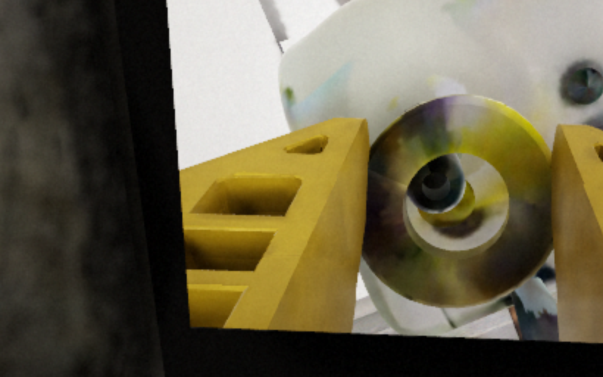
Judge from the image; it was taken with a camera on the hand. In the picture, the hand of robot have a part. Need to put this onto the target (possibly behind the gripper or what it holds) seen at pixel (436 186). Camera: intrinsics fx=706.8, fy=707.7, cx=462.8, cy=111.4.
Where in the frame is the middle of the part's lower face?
x=455, y=198
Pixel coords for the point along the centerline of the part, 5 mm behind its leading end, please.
x=454, y=205
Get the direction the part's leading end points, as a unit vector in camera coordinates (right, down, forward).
[0.01, -0.11, 0.99]
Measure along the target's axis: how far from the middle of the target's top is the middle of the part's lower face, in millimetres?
7.6 mm
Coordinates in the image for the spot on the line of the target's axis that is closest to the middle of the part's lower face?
x=440, y=201
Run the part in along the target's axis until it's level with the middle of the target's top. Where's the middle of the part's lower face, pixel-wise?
x=451, y=183
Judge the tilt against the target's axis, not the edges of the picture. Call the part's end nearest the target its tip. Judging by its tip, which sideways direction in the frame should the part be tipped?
Left
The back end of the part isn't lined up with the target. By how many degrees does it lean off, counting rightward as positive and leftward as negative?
-5°
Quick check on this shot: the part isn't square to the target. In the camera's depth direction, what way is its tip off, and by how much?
Away from the camera, 9°
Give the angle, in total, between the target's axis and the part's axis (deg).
11
